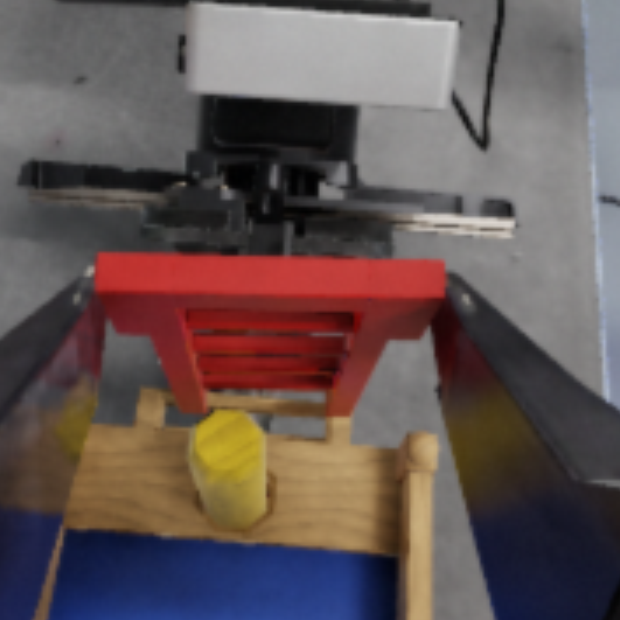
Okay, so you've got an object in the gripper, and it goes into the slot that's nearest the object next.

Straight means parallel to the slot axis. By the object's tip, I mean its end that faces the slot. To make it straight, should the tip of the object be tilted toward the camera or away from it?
The tip should be tilted 5° toward the camera.

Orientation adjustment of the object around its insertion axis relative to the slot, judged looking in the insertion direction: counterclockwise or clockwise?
clockwise

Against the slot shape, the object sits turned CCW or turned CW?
CCW

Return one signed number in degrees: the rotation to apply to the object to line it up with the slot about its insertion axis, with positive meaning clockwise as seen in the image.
4

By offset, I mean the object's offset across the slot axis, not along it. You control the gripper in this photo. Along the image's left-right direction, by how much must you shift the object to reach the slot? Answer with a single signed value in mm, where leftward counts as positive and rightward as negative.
+6.5 mm

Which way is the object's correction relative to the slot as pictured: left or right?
Left
